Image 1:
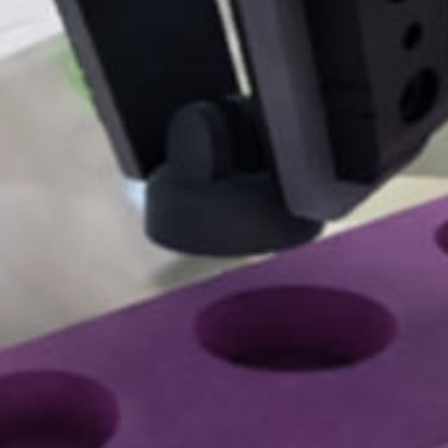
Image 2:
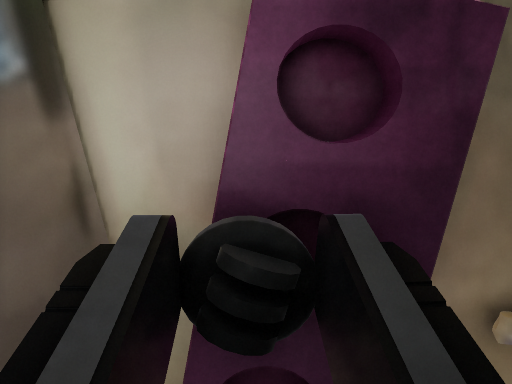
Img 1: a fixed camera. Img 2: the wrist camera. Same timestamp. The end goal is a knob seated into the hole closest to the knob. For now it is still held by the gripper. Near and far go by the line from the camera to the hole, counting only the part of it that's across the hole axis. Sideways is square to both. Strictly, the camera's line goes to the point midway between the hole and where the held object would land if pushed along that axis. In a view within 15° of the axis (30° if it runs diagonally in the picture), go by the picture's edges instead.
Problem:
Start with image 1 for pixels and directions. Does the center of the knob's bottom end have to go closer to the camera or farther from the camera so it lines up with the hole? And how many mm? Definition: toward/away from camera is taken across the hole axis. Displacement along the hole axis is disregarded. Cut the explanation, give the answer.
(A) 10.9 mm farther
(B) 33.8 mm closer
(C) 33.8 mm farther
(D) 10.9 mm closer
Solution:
D
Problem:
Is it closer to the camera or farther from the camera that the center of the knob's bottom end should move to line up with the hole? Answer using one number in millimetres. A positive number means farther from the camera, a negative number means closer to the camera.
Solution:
-10.9
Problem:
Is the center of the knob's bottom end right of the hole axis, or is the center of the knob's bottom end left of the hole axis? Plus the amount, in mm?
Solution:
8.4 mm left
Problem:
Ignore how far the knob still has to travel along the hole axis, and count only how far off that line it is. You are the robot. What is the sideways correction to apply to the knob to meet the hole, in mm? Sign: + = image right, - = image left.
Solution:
+8.4 mm
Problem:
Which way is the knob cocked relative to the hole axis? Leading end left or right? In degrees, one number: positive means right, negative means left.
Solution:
-4
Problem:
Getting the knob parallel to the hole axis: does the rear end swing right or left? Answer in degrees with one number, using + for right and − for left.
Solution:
-4
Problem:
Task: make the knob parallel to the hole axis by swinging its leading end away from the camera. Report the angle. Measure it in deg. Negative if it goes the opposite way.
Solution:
3
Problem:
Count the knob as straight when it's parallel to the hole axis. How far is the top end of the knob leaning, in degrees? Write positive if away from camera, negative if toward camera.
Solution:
+3°
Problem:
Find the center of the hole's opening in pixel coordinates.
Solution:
(288, 324)
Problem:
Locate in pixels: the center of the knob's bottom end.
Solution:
(230, 229)
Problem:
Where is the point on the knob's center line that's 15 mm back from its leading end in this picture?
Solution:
(236, 135)
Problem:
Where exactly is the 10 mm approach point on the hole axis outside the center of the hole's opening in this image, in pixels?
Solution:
(289, 266)
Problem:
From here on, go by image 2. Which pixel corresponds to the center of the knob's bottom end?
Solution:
(247, 272)
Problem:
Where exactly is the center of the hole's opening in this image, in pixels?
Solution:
(300, 260)
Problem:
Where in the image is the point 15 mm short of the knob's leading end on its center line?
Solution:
(248, 298)
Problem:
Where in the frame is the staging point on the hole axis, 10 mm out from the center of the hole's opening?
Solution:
(306, 276)
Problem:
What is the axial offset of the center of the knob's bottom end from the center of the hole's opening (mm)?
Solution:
12.6
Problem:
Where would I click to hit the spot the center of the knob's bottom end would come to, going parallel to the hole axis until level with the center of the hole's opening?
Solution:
(247, 253)
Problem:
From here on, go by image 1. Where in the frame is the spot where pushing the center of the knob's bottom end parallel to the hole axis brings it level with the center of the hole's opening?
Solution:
(231, 298)
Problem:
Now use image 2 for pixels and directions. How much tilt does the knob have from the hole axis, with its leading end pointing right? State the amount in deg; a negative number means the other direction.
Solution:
-2
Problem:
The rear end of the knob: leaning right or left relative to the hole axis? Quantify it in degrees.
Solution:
2° right
